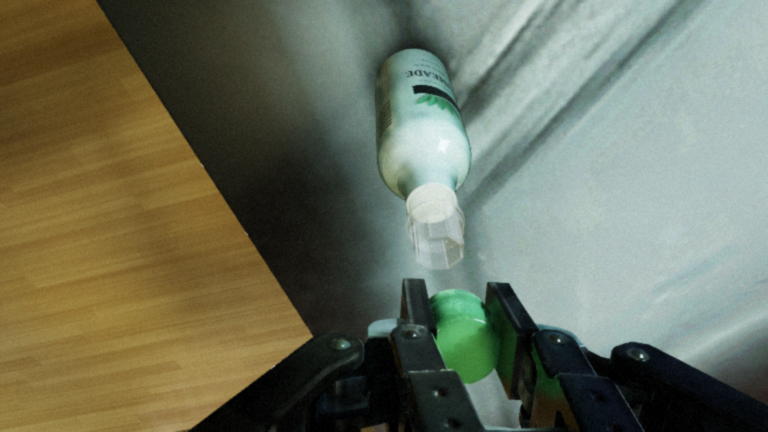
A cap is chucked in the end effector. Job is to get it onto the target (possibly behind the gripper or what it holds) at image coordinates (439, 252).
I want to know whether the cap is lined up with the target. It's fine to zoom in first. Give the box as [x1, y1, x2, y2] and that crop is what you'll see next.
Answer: [310, 162, 580, 432]
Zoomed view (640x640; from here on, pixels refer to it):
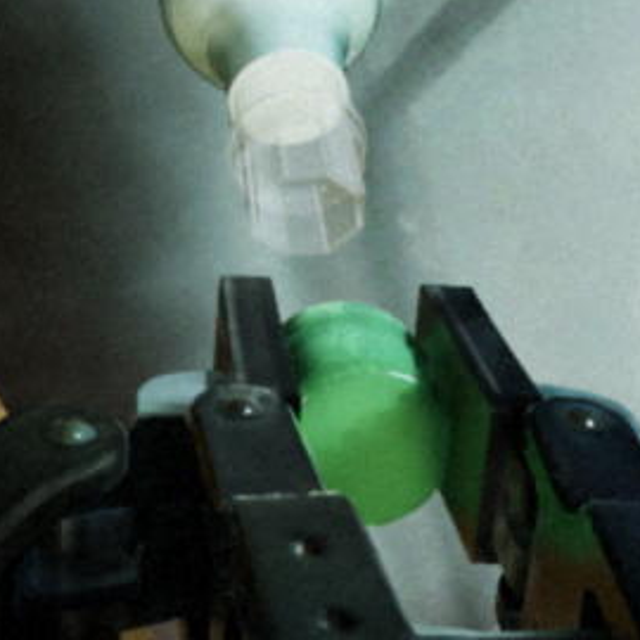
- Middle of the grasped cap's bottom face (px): (338, 379)
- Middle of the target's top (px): (307, 215)
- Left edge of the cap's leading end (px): (253, 395)
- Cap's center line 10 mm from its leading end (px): (350, 413)
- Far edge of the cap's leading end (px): (354, 453)
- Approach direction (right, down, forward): [-0.03, -0.64, 0.77]
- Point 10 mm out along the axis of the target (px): (314, 257)
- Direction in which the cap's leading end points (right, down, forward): [-0.04, -0.27, 0.96]
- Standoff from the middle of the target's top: 34.3 mm
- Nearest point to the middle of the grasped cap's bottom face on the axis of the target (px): (334, 378)
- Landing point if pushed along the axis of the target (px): (310, 215)

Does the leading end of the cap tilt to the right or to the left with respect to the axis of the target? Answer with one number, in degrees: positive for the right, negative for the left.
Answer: -5

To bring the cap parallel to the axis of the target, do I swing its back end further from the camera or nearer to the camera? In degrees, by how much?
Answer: 24° further

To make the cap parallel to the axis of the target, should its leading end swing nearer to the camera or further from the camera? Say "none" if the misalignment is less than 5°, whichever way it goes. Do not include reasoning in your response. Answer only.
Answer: Nearer
